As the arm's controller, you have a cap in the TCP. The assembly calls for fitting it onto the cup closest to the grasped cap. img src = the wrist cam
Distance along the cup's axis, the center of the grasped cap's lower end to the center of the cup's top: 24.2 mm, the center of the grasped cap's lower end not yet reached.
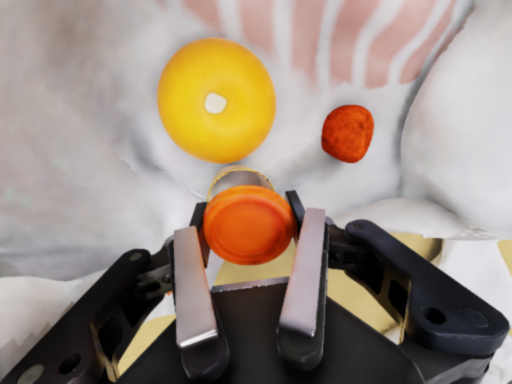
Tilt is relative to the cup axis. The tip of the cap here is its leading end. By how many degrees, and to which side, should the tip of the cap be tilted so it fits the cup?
10° to the left

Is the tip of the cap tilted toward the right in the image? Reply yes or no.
yes

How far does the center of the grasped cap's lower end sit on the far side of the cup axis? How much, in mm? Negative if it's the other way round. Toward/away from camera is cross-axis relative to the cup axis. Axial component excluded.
+4.6
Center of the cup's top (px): (242, 200)
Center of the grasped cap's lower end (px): (248, 224)
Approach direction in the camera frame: [-0.19, -0.35, 0.92]
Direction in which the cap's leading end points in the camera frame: [-0.03, -0.44, 0.90]
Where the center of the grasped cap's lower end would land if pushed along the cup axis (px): (243, 207)
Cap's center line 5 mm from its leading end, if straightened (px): (250, 228)
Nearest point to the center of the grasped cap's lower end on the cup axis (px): (248, 217)
